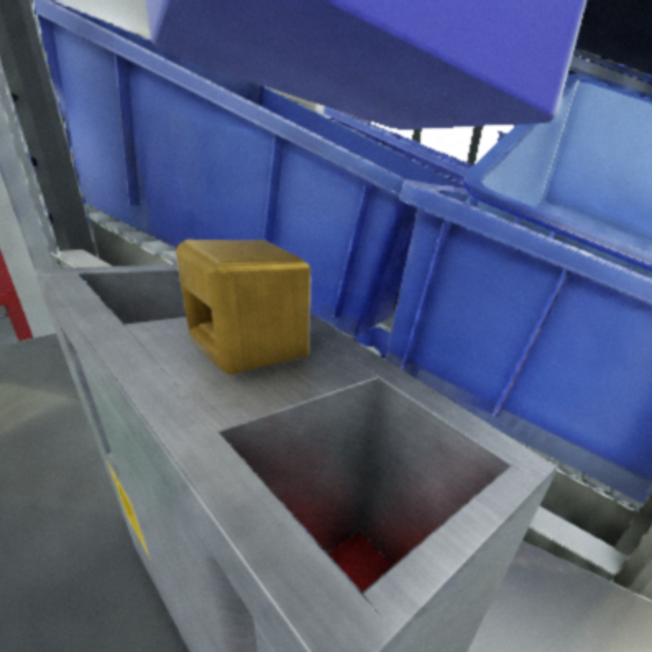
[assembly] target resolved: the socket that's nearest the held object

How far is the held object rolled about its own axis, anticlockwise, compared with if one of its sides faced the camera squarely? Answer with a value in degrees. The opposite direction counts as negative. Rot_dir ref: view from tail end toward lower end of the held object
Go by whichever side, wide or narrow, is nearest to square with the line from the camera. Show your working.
Across its lower end, its midline runs from (160, 11) to (463, 128)
Square to the camera, that would run from (173, 34) to (488, 123)
So it's rolled about 23° anticlockwise
Answer: 23
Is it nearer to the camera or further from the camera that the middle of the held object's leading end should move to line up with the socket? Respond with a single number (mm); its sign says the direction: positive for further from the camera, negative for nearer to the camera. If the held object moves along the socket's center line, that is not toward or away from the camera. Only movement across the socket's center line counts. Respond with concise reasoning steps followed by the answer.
Lower end at (349, 84), socket at (373, 449)
Gap along the axis ≈ 63.3 mm
Pushed straight in, it lands at (329, 433)
Its miss has a component of 12.4 px further from the camera
Scale that way ≈ 2.86 px/mm
Offset = 12.4 / 2.86 = 4.3 mm
Answer: -4.3
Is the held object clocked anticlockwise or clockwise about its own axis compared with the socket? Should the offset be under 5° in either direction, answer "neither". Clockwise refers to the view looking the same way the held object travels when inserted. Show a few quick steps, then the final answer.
Across its lower end, its midline runs from (160, 11) to (463, 128)
Matched to the socket, that would run from (172, 1) to (443, 128)
So it's rolled about 14° clockwise
Answer: clockwise
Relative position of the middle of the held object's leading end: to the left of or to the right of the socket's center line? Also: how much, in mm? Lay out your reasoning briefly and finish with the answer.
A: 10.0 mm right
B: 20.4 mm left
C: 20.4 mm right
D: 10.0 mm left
Lower end at (349, 84), socket at (373, 449)
Gap along the axis ≈ 63.3 mm
Pushed straight in, it lands at (329, 433)
Its miss has a component of 45.0 px to the left
Scale that way ≈ 4.5 px/mm
Offset = 45.0 / 4.5 = 10.0 mm
Answer: D
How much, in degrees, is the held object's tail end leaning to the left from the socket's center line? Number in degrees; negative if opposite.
0
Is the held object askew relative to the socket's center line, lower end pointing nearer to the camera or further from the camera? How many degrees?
5° nearer
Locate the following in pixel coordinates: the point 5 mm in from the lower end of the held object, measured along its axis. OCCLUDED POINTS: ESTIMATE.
(351, 37)
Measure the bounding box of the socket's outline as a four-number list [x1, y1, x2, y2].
[218, 376, 511, 592]
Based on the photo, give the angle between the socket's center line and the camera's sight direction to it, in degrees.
49
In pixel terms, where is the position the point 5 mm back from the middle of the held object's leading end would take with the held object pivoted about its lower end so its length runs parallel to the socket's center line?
(351, 36)
